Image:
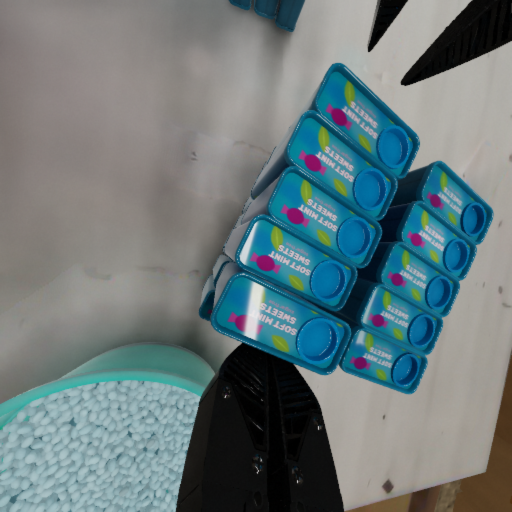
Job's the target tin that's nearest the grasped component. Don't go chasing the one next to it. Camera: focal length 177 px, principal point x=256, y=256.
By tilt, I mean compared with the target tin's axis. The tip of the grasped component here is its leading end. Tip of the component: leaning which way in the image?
Right
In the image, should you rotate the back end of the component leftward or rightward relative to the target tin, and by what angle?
Rightward, 2°
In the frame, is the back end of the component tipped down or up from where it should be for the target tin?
up
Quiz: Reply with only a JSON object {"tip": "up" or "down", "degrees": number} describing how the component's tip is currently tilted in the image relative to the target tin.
{"tip": "down", "degrees": 3}
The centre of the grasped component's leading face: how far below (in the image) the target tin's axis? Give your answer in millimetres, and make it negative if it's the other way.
0.0
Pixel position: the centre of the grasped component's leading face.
x=254, y=289
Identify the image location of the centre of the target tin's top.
x=250, y=287
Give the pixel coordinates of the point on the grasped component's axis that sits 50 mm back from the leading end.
x=265, y=302
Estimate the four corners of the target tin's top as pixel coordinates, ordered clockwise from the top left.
x=224, y=258, x=287, y=287, x=274, y=314, x=210, y=287
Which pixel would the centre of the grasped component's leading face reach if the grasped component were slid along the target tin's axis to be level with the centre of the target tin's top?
x=252, y=287
